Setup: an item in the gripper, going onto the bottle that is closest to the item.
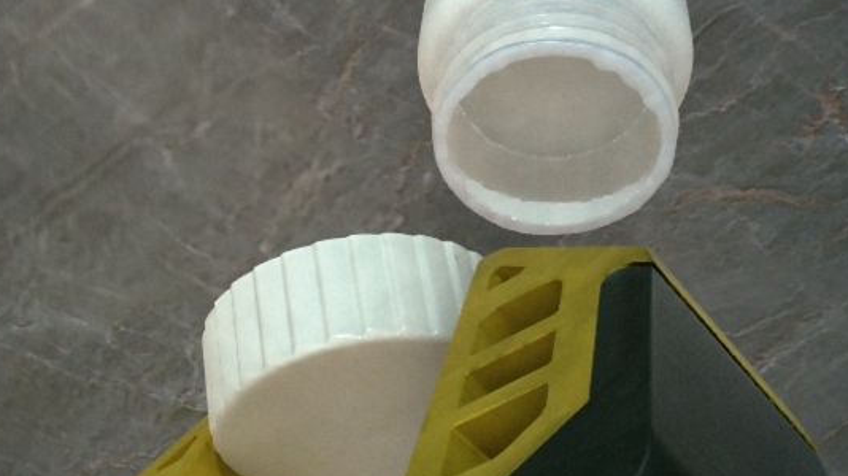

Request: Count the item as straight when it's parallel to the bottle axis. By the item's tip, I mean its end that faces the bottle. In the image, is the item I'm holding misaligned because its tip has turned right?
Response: No
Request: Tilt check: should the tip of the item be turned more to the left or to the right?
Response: right
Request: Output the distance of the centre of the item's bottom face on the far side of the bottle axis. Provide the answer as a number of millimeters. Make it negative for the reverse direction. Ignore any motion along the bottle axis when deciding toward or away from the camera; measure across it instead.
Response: 8
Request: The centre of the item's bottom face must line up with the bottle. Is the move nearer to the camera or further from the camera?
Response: nearer
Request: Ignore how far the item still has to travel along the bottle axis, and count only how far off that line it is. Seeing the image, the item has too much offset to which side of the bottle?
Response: The left
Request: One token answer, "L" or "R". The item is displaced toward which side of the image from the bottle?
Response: L
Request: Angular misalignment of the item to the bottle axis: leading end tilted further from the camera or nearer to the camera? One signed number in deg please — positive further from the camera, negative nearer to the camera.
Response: -11.8
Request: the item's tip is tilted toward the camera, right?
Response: yes
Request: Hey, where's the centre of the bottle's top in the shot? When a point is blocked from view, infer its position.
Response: (552, 145)
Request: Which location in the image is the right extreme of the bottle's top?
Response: (676, 155)
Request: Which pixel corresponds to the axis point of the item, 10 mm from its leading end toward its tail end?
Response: (368, 392)
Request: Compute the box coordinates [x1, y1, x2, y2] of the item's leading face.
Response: [202, 233, 510, 407]
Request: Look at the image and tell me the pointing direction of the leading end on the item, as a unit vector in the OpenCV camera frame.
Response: [-0.12, -0.77, 0.62]
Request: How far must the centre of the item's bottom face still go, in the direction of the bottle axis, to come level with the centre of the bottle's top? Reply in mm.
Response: 33 mm
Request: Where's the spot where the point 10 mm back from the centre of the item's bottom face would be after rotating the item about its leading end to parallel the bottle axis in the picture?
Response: (348, 383)
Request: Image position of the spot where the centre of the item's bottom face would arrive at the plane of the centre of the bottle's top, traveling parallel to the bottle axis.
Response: (383, 175)
